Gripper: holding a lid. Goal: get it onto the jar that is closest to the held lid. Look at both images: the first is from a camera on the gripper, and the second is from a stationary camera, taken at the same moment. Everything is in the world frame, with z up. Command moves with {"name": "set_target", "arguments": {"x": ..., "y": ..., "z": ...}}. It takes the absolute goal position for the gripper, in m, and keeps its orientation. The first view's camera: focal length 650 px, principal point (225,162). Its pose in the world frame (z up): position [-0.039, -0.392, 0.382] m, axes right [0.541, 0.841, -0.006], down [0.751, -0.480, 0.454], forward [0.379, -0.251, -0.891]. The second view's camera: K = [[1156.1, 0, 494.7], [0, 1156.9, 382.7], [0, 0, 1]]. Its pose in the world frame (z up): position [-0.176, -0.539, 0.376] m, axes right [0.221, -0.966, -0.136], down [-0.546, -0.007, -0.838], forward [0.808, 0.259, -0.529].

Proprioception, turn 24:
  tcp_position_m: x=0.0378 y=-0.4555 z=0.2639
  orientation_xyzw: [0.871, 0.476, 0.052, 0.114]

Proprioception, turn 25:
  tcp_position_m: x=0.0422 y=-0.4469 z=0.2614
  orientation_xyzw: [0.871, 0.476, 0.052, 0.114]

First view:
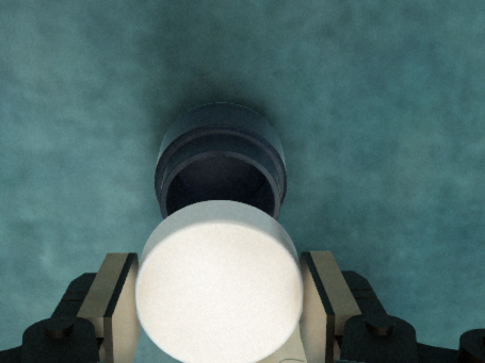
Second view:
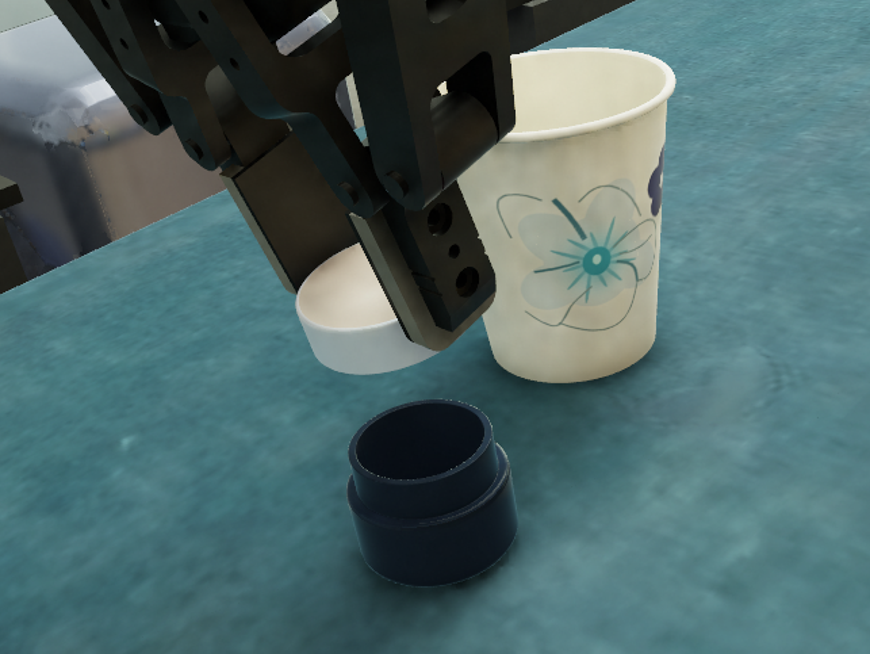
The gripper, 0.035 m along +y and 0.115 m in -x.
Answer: {"name": "set_target", "arguments": {"x": -0.0728, "y": -0.4119, "z": 0.2614}}

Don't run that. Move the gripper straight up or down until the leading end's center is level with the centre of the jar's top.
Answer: {"name": "set_target", "arguments": {"x": 0.0422, "y": -0.4469, "z": 0.2279}}

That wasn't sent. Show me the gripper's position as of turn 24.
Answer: x=0.0378 y=-0.4555 z=0.2639

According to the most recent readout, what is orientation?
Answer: [0.871, 0.476, 0.052, 0.114]

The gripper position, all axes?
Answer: x=0.0422 y=-0.4469 z=0.2614
